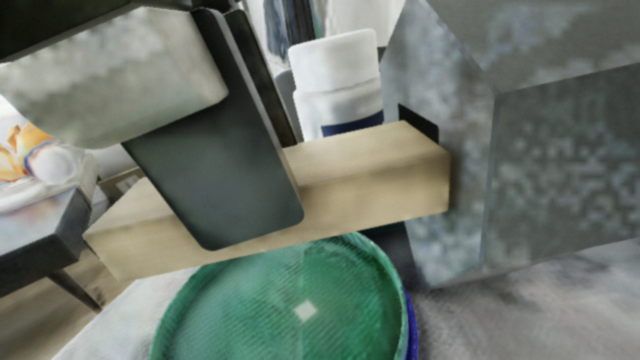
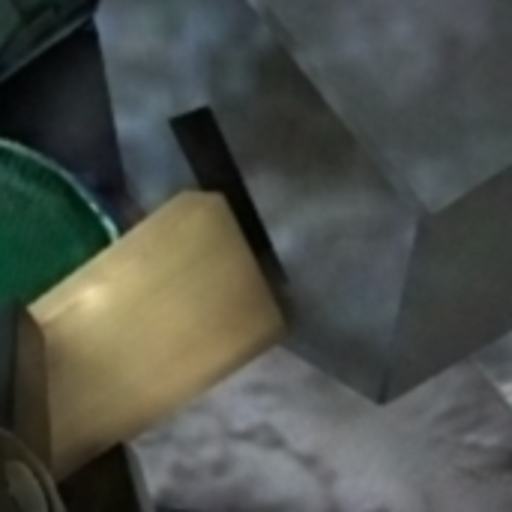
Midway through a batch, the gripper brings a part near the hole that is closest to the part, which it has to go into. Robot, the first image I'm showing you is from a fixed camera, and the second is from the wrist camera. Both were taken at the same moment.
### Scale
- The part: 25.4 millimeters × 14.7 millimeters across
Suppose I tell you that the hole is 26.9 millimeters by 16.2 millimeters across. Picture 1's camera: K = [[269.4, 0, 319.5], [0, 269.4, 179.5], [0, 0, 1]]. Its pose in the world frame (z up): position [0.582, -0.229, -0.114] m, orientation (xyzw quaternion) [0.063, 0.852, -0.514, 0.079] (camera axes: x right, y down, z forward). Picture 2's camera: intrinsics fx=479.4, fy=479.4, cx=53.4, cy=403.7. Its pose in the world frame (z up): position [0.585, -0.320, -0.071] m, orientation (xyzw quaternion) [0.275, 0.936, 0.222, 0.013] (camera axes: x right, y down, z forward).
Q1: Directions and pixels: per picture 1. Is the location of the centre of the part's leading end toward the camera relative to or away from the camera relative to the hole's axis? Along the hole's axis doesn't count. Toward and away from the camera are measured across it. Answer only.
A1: Toward
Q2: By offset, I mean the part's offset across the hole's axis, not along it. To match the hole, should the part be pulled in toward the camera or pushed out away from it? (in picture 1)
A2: Pushed out
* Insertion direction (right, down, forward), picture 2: [0.82, -0.55, -0.17]
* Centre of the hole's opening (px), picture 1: x=415, y=140
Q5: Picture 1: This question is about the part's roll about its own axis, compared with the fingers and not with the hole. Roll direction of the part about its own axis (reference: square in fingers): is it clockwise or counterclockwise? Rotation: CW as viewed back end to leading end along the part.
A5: Counterclockwise
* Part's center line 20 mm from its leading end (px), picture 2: x=133, y=334
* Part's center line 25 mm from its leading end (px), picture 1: x=328, y=181
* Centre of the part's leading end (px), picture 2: x=238, y=260
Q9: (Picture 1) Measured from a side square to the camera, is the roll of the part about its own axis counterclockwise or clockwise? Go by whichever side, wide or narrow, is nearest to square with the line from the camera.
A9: Clockwise
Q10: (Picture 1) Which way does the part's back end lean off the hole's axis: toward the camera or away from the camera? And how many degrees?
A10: 0.9° toward
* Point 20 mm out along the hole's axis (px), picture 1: x=346, y=155
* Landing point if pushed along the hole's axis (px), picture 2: x=248, y=253
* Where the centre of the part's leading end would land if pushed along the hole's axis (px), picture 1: x=431, y=158
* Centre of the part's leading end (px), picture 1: x=424, y=160
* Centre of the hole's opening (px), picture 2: x=227, y=201
